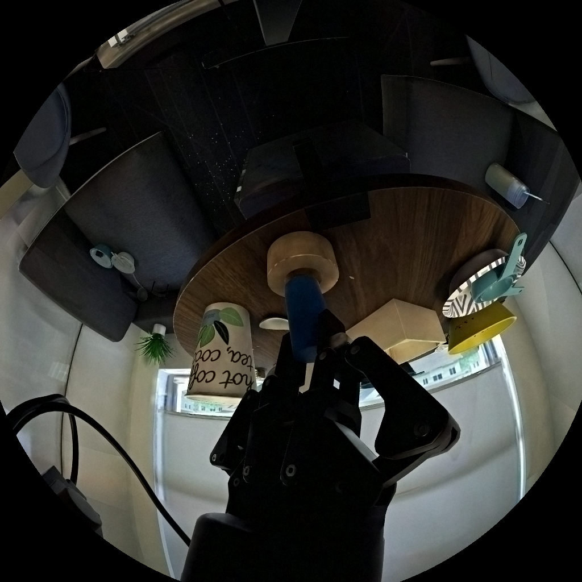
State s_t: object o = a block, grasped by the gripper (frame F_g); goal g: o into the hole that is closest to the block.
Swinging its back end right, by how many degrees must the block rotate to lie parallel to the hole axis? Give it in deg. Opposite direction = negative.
-4
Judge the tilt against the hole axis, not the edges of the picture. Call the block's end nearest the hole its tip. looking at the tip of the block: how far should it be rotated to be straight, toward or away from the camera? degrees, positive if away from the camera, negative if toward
-6°
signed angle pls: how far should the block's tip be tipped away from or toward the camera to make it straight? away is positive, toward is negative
-6°
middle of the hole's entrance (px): (303, 279)
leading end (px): (301, 288)
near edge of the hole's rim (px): (302, 267)
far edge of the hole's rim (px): (304, 290)
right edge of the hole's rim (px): (322, 277)
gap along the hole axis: 8 mm
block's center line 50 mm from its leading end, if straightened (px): (308, 345)
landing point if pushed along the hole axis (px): (300, 280)
